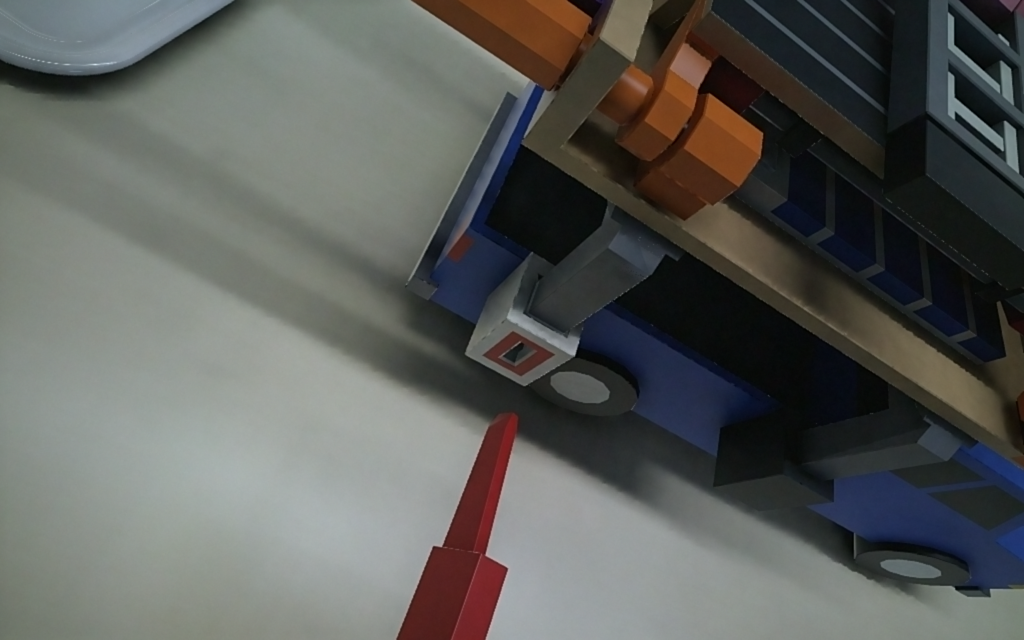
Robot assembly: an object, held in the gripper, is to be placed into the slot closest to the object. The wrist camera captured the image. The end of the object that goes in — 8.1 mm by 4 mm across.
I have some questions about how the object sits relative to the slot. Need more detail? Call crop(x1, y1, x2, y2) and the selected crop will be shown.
crop(360, 320, 590, 550)
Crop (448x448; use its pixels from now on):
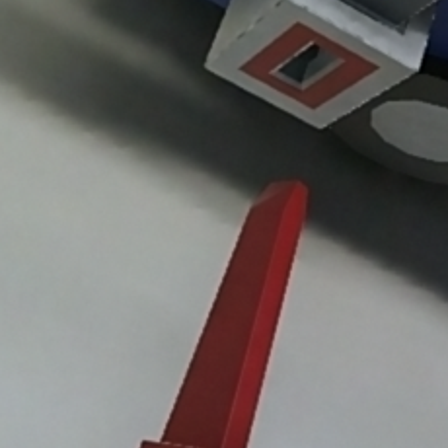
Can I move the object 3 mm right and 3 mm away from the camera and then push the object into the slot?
No. That move goes the wrong way. Roll the object 18° counterclockwise, as seen from its tail end. Shift the object 3 mm left and 3 mm away from the camera. Then slide it straight in.
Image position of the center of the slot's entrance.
x=306, y=68
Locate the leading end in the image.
x=288, y=184
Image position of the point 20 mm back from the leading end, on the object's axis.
x=237, y=322
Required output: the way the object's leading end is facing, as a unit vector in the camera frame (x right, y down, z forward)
[0.32, -0.80, 0.51]
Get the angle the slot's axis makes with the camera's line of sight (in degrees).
61
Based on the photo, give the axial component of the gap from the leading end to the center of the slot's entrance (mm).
20
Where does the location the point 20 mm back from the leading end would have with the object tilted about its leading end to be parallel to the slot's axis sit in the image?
x=238, y=322
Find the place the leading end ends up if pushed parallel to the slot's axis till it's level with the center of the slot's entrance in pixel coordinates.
x=330, y=67
